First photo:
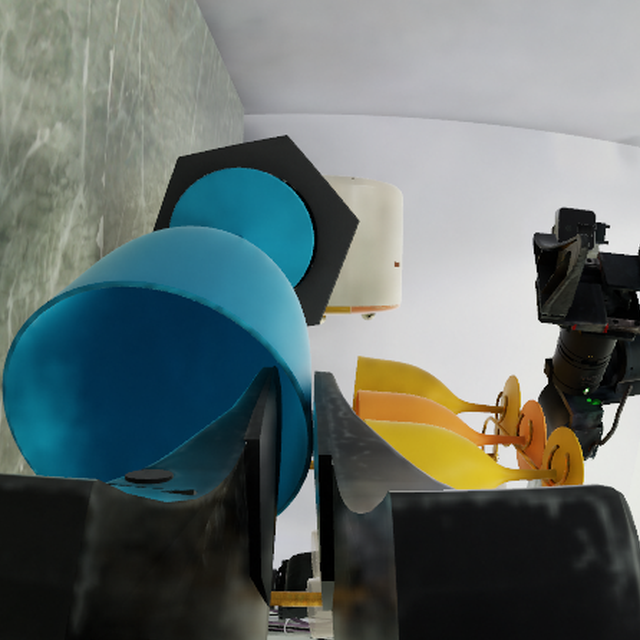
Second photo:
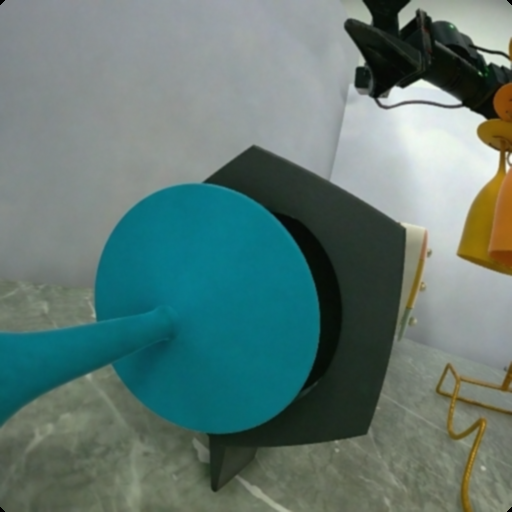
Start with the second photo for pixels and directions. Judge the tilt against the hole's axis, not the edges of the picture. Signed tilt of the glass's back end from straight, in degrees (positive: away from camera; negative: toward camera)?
-14°
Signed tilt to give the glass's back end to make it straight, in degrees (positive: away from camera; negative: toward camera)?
+14°
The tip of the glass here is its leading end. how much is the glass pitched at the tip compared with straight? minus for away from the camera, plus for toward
-14°
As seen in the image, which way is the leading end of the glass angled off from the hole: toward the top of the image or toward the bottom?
top
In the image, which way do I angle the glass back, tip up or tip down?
Tip down
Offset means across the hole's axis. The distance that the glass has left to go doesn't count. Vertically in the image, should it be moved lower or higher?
Higher
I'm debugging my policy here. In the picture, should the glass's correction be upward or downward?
Upward
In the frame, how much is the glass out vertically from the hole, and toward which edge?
0.6 mm, toward the bottom edge
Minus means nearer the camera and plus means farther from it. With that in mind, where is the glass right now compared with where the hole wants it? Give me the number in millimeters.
+1.1 mm
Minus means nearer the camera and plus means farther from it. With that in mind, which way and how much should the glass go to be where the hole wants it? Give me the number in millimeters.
-1.1 mm
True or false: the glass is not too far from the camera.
False
